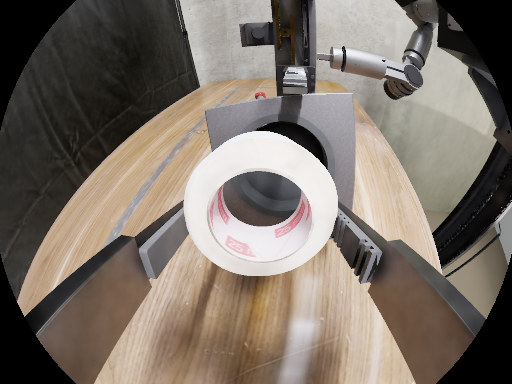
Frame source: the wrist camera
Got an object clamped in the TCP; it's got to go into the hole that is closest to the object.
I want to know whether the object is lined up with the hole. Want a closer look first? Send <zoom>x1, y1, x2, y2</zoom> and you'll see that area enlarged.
<zoom>190, 50, 400, 260</zoom>
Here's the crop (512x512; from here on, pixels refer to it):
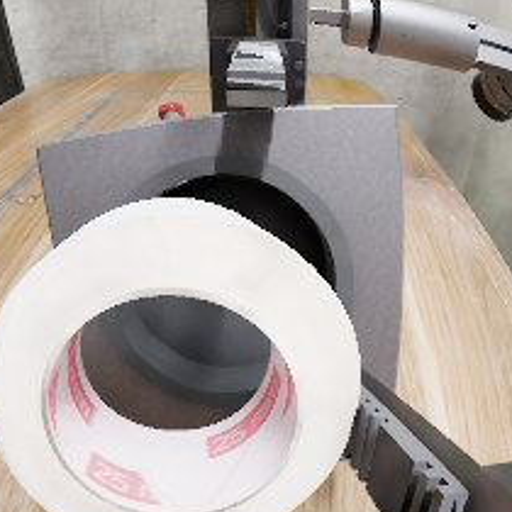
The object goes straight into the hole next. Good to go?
Not yet. Tilt the object's tail end 9° to the left and 3° away from the viewer, pivoting on its leading end. Shift the object 7 mm to the right and 7 mm toward the viewer. Then slide it straight in.
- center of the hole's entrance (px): [220, 291]
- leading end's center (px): [169, 348]
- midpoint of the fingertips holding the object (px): [173, 382]
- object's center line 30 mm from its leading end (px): [167, 421]
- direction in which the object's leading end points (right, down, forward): [0.03, -0.40, 0.92]
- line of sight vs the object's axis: 24°
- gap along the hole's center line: 34 mm
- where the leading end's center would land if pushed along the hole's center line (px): [190, 302]
